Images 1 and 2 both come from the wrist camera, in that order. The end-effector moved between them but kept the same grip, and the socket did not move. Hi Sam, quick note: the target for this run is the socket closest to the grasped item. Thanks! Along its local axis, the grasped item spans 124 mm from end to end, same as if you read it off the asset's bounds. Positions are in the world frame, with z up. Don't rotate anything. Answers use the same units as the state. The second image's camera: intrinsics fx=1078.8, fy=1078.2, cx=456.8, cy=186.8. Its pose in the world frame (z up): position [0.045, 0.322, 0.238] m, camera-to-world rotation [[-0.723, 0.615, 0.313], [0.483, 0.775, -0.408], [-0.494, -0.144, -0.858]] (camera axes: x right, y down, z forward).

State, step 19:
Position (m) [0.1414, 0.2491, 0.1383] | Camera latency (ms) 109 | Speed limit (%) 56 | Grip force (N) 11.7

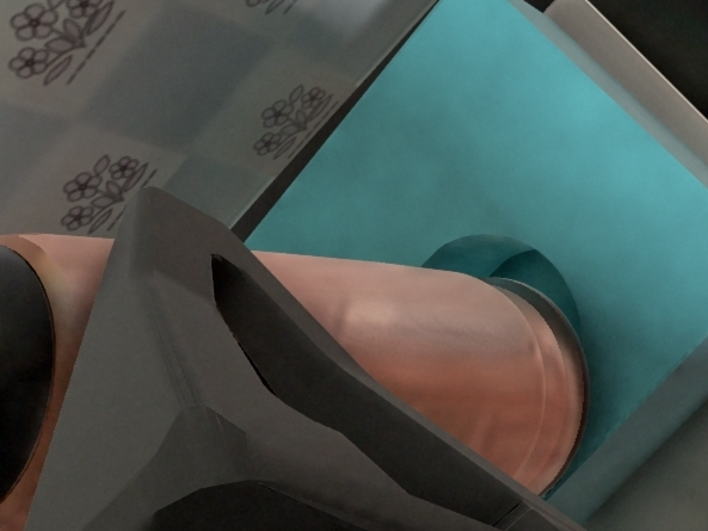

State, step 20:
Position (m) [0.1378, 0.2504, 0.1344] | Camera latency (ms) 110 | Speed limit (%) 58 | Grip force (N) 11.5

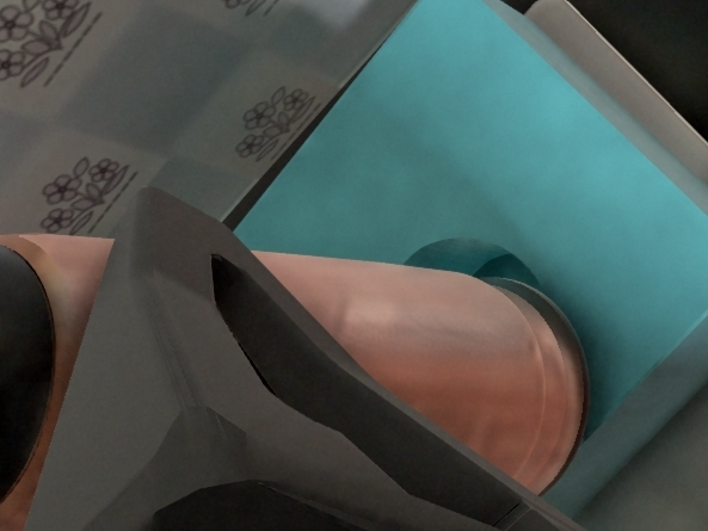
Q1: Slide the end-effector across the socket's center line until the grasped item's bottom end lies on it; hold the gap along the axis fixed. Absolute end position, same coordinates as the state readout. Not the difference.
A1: [0.1424, 0.2368, 0.1344]

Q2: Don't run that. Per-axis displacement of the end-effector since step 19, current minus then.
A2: [-0.0036, 0.0013, -0.0039]

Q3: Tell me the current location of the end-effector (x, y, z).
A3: [0.1378, 0.2504, 0.1344]

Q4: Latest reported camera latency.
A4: 110 ms
